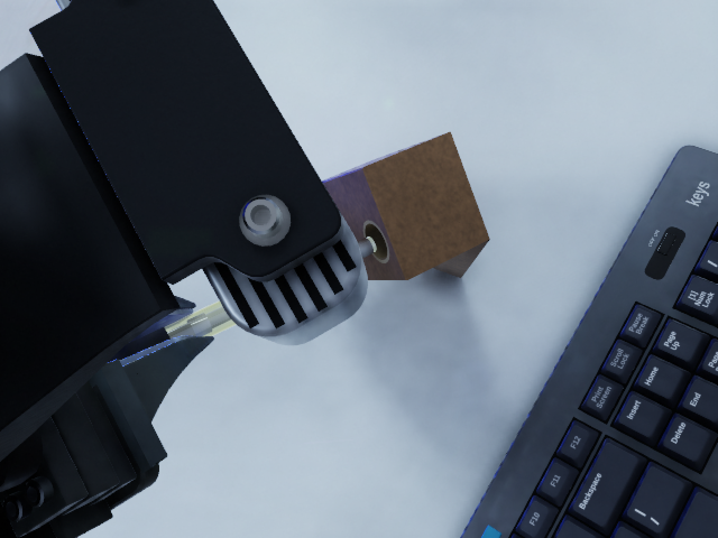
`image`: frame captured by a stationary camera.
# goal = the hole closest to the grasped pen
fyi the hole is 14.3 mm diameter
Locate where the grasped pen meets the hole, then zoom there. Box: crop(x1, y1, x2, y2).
crop(320, 190, 440, 310)
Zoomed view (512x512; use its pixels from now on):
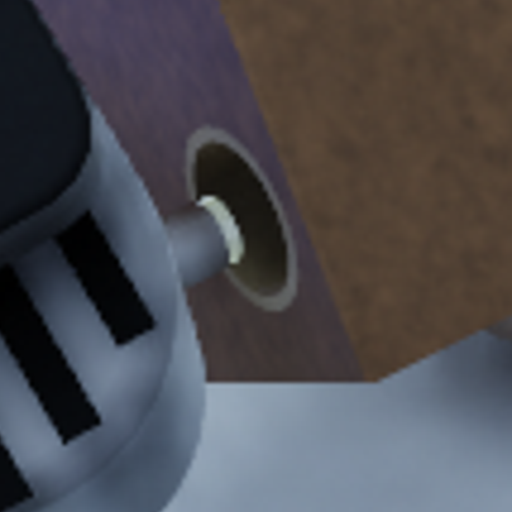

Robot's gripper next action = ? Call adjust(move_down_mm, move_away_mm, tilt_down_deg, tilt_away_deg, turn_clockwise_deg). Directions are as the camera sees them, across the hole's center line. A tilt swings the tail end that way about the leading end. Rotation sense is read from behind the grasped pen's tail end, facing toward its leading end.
adjust(-0.1, 0.2, -1, 0, 0)

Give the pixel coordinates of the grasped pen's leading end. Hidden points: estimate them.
(221,229)

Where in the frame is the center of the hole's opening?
(240,219)

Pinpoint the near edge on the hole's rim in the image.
(273,204)

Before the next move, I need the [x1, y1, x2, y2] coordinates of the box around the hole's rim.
[193, 140, 289, 297]

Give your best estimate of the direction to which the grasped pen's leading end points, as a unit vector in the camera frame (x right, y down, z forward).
[0.83, -0.40, 0.39]

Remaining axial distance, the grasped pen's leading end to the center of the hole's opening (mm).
2 mm

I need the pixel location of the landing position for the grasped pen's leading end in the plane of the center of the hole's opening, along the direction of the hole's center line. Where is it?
(241,220)
